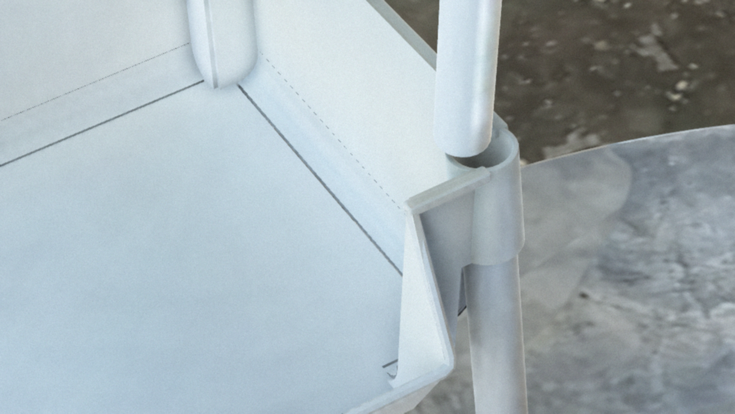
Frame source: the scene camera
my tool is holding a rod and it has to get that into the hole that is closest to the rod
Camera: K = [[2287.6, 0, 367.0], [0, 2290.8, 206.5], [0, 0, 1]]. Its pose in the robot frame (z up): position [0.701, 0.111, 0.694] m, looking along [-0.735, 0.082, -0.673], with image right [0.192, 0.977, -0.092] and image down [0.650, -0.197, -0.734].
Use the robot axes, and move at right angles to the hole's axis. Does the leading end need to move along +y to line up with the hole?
yes
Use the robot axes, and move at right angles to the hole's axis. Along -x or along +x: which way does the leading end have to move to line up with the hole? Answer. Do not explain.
+x
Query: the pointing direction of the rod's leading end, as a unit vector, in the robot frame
[-0.13, -0.08, -0.99]
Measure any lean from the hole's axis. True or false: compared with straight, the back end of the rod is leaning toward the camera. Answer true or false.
true
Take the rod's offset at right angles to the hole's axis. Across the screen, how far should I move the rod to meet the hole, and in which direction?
4.6 mm to the right
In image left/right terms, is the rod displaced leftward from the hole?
Yes
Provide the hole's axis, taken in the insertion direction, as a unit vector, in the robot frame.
[0.00, 0.00, -1.00]
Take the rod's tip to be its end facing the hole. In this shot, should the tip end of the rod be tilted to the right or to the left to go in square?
It should be tilted to the right.
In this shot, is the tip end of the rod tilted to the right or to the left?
It's tilted to the left.
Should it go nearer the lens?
Yes
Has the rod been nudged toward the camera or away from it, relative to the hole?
Away from it
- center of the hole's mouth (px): (481, 147)
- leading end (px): (462, 136)
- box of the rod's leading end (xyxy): [433, 115, 491, 157]
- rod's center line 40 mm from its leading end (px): (469, 18)
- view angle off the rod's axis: 43 deg
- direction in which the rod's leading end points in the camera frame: [-0.01, 0.66, 0.75]
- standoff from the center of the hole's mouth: 3.6 mm
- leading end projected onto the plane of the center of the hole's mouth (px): (463, 147)
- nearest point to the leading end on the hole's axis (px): (480, 136)
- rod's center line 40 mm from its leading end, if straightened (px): (451, 6)
